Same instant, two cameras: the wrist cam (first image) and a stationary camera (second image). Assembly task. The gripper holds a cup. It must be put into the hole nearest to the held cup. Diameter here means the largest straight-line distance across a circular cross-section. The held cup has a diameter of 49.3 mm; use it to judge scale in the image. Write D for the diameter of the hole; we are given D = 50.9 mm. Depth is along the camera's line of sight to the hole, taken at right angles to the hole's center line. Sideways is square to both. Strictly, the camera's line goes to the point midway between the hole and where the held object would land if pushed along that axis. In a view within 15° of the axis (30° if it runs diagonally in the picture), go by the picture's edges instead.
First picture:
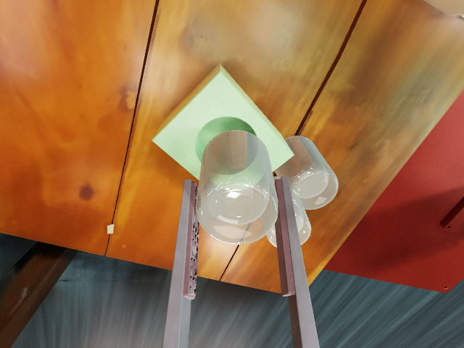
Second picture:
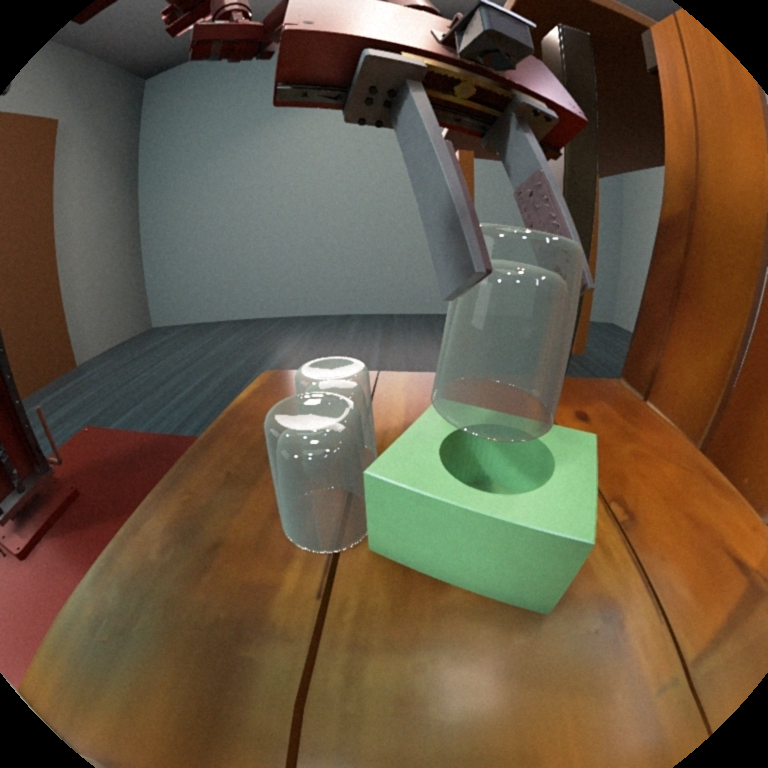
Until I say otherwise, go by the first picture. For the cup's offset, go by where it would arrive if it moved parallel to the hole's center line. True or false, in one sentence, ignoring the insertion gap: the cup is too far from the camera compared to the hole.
True, it is too far from the camera.
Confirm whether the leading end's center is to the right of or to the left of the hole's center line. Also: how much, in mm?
Right, 5.2 mm
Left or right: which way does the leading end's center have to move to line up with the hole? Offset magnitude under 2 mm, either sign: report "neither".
Left
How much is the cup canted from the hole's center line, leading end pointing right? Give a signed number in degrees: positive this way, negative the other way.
2.8
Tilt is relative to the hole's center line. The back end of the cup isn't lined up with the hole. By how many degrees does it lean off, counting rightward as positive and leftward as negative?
-2.8°
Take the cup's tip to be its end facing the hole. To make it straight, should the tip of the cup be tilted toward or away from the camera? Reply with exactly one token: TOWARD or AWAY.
TOWARD
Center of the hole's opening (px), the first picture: [226, 147]
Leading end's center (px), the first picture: [235, 162]
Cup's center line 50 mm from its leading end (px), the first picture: [236, 198]
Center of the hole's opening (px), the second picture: [498, 454]
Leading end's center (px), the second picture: [492, 406]
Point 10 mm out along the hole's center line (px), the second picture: [501, 434]
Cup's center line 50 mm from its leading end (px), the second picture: [518, 277]
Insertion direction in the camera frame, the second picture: [0.02, 0.91, 0.41]
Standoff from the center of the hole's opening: 23.2 mm
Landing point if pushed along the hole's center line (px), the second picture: [485, 454]
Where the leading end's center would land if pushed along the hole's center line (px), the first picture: [233, 149]
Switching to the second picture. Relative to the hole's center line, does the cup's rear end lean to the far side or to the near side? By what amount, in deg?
Near side, 0.9 degrees
